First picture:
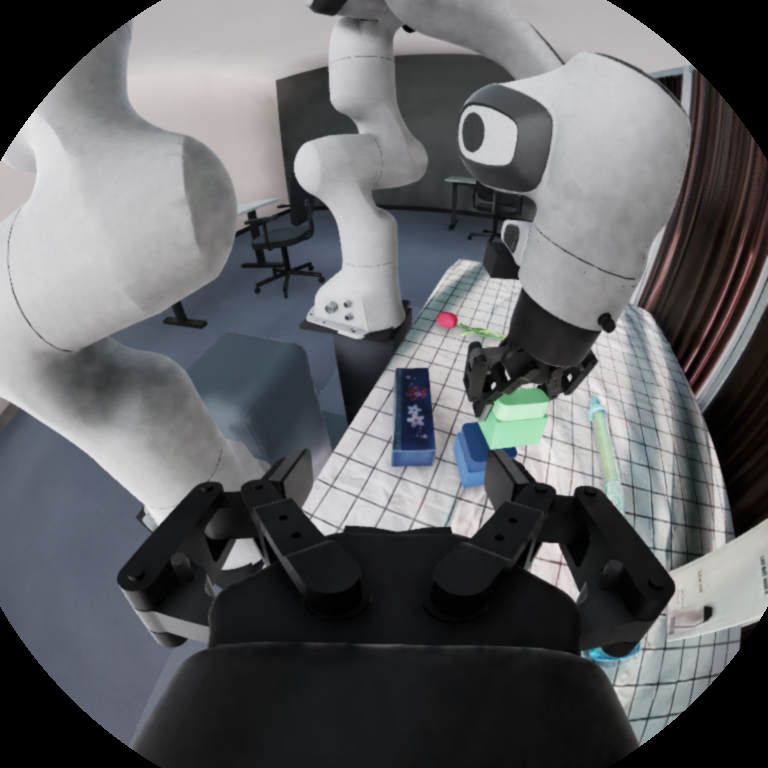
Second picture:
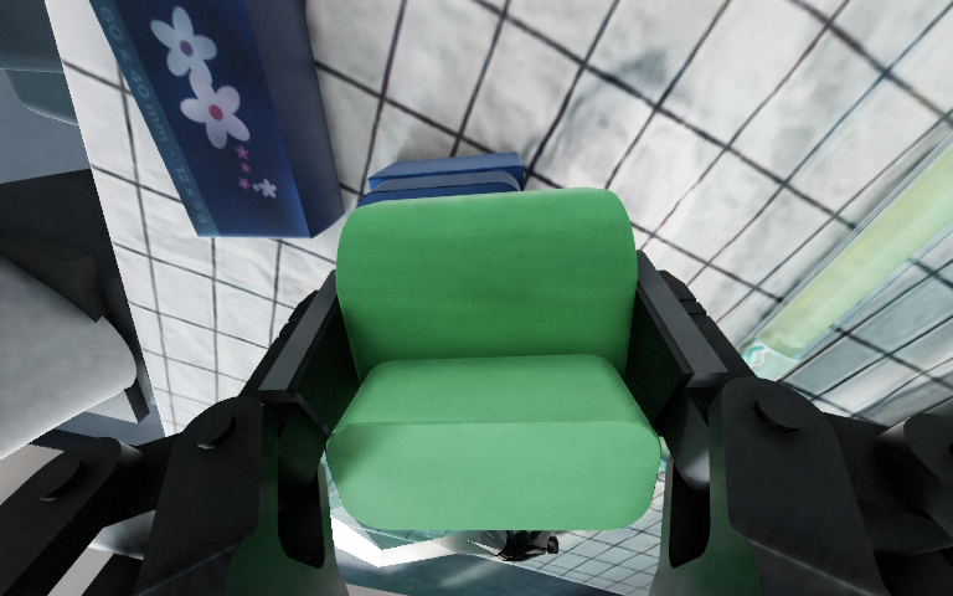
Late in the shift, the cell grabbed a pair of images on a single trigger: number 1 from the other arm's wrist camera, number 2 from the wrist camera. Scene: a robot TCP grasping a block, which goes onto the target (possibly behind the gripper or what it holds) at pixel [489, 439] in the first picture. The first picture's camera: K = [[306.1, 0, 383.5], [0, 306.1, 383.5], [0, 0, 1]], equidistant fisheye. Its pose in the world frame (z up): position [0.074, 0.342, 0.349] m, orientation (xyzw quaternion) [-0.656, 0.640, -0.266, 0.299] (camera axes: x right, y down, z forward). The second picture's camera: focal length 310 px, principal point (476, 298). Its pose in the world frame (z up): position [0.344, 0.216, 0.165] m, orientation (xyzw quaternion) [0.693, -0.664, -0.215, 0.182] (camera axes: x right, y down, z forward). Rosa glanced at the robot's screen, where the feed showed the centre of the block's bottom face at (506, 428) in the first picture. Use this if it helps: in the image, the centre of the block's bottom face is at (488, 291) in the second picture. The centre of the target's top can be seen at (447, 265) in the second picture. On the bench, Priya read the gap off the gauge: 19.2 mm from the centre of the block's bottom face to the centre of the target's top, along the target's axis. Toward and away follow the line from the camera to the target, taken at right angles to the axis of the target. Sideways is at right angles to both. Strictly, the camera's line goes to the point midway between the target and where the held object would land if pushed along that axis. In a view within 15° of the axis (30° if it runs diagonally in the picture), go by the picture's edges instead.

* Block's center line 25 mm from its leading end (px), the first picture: (510, 411)
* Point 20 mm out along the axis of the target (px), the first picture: (493, 429)
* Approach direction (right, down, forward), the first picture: [0.03, 0.73, 0.68]
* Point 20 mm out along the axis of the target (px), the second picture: (438, 292)
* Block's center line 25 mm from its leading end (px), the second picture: (487, 325)
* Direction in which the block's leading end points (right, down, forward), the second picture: [0.05, -0.37, 0.93]
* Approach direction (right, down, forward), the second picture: [0.06, -0.54, 0.84]
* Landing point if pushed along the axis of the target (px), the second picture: (489, 265)
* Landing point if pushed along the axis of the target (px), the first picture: (502, 438)
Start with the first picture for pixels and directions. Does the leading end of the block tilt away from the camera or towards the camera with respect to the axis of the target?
Towards
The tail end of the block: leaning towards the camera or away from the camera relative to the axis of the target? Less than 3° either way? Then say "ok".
Away
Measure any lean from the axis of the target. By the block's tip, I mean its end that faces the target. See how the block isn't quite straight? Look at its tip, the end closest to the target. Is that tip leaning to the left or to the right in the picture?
Right
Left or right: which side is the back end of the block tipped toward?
Left
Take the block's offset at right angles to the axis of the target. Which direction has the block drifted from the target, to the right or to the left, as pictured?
It has drifted to the right.
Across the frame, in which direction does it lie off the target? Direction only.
right
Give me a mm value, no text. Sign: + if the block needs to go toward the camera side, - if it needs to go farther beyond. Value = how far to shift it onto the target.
9
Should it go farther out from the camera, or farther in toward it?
Farther in toward the camera, 9 mm.
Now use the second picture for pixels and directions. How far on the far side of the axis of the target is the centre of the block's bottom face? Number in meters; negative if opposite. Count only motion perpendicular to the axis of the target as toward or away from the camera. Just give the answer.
-0.003
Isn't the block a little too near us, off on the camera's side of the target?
Yes
